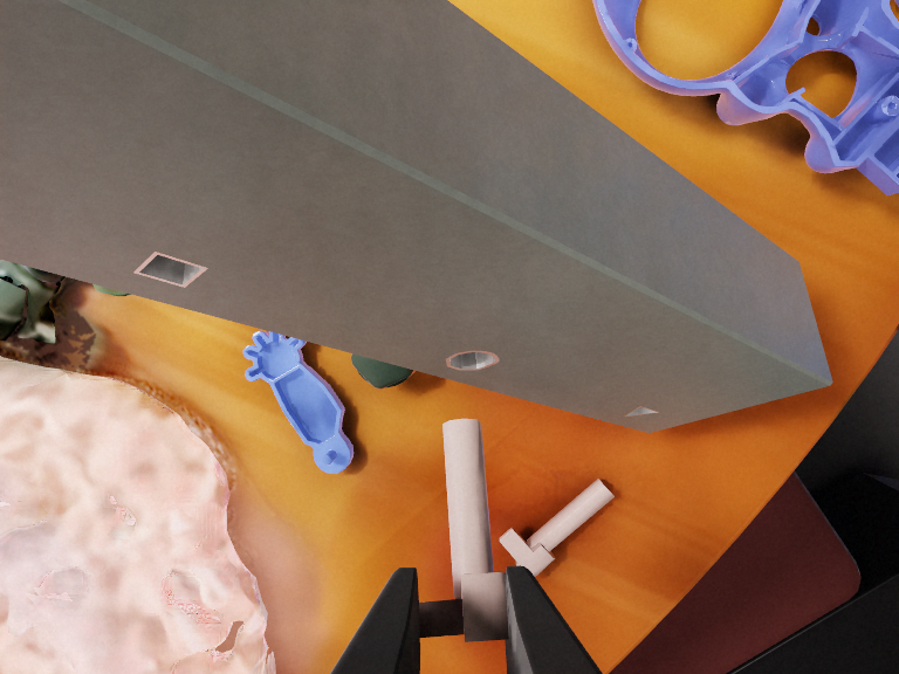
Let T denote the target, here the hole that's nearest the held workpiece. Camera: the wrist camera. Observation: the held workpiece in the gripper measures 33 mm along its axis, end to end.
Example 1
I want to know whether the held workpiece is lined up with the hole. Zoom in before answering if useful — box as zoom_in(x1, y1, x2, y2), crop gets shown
zoom_in(290, 274, 690, 674)
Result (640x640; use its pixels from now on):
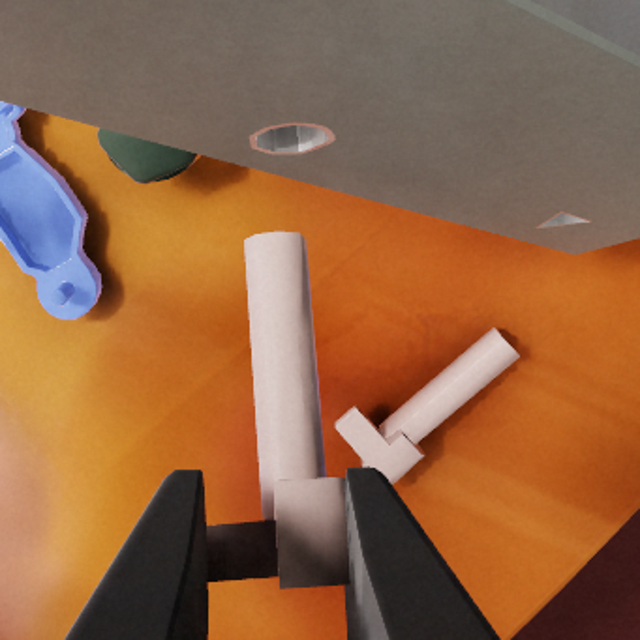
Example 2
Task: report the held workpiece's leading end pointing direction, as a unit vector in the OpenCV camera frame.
[-0.06, -0.92, 0.39]
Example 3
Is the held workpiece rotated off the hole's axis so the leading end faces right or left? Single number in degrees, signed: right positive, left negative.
-1
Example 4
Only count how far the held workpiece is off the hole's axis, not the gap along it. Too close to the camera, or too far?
Too close.
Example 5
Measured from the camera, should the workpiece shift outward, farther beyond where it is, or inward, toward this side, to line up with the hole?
Outward
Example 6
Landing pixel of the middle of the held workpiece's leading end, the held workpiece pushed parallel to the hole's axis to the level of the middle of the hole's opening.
(268, 128)
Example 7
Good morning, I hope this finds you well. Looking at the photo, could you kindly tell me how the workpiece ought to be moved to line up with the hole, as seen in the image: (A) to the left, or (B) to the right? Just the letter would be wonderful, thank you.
B
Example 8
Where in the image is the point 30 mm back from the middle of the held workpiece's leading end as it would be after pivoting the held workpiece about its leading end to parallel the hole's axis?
(294, 557)
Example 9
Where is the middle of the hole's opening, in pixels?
(291, 139)
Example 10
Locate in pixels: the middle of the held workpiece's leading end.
(274, 240)
